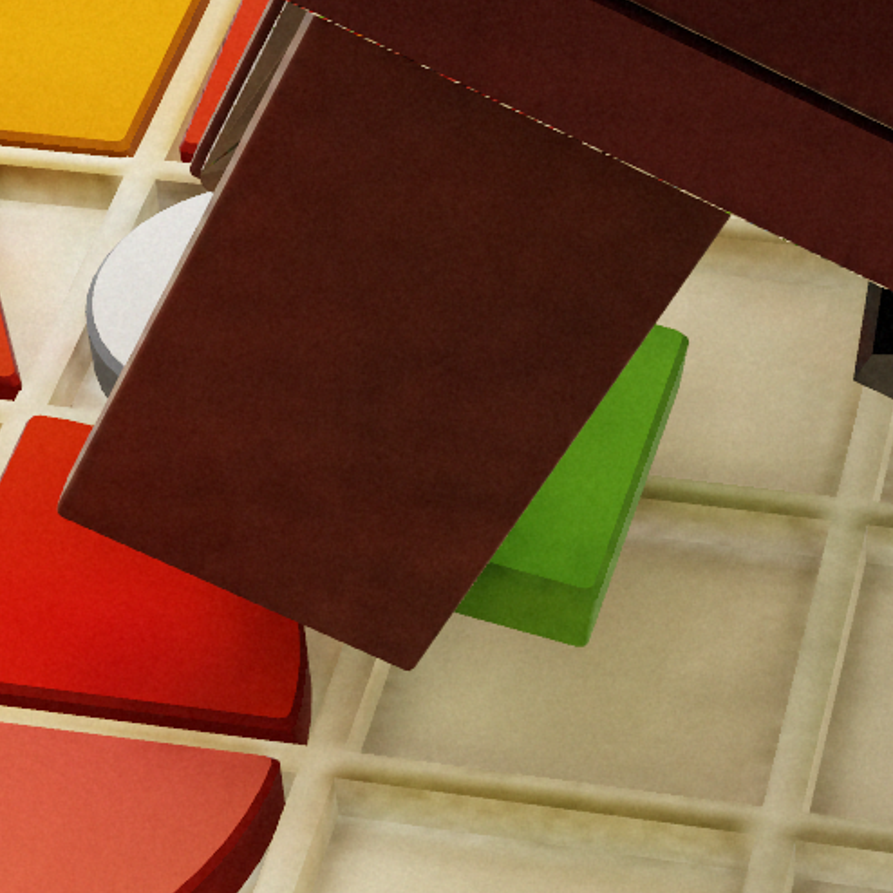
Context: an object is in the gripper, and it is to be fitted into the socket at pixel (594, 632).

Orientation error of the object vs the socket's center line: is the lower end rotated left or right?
Left
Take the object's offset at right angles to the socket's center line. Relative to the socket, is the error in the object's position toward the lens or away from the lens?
Away from the lens
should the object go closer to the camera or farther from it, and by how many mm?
closer to the camera, 6.4 mm
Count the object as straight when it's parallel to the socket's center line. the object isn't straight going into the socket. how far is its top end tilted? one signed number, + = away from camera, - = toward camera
-2°
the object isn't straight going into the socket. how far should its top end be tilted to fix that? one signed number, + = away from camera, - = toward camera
+2°
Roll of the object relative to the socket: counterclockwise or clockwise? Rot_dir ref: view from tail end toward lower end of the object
Clockwise
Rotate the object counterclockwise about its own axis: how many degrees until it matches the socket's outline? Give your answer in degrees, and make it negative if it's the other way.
2
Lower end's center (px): (439, 455)
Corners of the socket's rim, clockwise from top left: (440, 472), (832, 520), (765, 810), (342, 751)
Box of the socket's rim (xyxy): [342, 472, 832, 810]
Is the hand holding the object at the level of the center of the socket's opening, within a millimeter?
No
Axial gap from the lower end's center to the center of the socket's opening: 0.0104 m
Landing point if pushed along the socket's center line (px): (449, 572)
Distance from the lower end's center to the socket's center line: 0.0113 m
